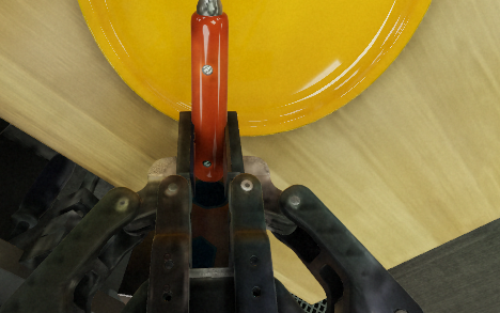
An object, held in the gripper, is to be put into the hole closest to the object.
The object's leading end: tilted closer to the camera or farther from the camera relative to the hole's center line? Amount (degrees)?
9.9° closer
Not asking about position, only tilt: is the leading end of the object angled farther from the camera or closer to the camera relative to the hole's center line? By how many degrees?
9.9° closer
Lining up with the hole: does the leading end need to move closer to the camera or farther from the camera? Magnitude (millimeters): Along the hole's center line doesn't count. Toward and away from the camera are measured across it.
7.7 mm closer
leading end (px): [209, 178]
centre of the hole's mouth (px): [209, 193]
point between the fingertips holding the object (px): [208, 123]
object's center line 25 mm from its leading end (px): [209, 143]
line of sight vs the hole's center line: 32.2°
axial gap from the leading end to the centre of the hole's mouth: 2.6 mm
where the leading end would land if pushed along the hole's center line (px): [209, 181]
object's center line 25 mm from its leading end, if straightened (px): [208, 149]
